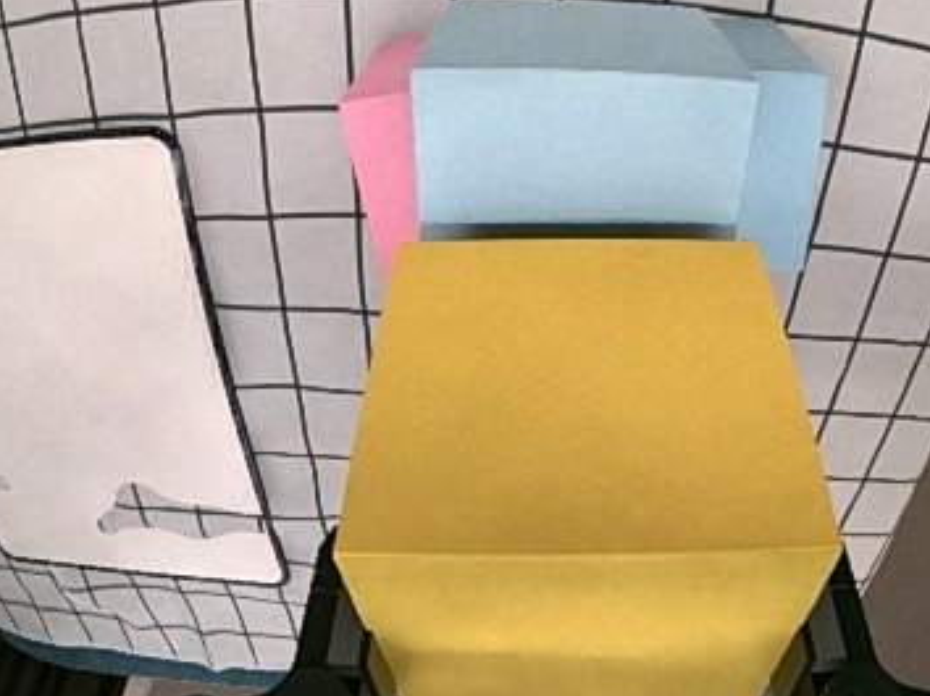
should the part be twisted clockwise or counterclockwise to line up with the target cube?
clockwise
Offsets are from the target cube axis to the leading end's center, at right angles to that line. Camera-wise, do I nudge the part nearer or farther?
nearer
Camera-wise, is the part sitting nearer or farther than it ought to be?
farther
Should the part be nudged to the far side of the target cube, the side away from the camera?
No
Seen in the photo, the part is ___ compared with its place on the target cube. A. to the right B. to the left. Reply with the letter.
B
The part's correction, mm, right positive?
2.5 mm
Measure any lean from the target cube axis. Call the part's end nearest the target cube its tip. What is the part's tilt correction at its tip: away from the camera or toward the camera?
The tip needs 7° away from the camera.
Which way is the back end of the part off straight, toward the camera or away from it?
Away from the camera, by 7°.
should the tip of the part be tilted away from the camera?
yes
